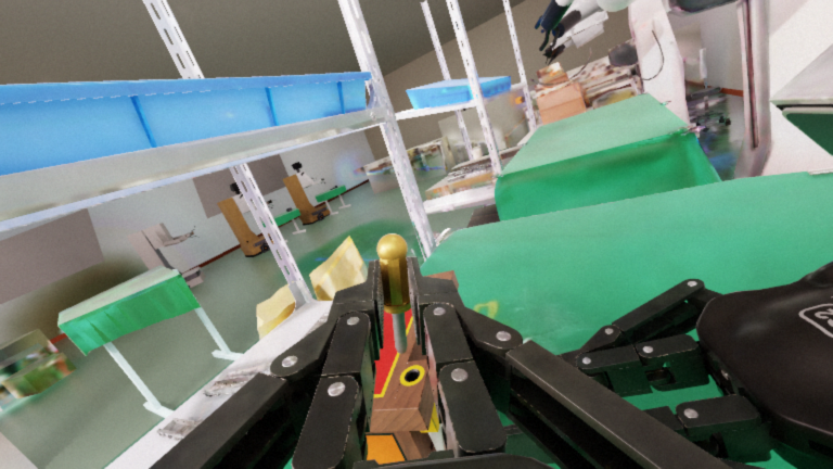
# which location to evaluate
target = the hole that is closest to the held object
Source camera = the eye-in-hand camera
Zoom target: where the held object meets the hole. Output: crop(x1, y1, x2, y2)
crop(340, 280, 450, 390)
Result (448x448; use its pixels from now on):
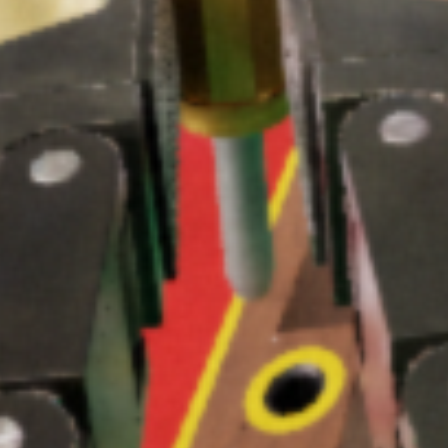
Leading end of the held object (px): (252, 292)
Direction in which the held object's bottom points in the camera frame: [0.07, 0.97, 0.23]
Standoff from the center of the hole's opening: 12.5 mm
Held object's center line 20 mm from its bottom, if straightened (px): (192, 158)
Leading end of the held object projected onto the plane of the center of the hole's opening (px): (287, 371)
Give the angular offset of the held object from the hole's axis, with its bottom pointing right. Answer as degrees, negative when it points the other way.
-16
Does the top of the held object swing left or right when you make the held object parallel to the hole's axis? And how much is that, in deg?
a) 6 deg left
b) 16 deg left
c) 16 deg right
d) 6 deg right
b
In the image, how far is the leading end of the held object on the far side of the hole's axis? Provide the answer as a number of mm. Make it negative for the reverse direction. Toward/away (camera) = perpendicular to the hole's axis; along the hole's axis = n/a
3.4
